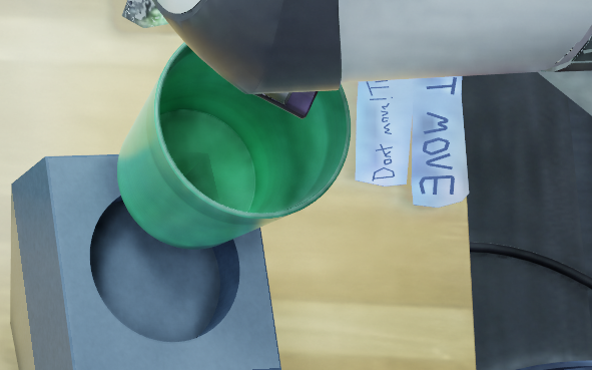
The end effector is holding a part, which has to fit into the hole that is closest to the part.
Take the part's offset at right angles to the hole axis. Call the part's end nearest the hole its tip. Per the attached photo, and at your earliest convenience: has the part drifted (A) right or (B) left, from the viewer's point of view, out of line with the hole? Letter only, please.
A

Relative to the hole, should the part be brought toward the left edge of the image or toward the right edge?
It should be brought toward the left edge.

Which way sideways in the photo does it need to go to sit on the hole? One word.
left

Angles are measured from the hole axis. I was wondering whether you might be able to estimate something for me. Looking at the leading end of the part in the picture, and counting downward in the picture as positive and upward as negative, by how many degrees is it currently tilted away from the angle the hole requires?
-2°

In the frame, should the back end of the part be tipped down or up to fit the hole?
up

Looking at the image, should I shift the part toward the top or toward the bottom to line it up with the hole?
Shift it toward the bottom of the image.

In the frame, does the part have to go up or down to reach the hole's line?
It has to go down in the frame.

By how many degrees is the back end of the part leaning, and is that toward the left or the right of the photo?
6°, toward the left.

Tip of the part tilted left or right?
Right
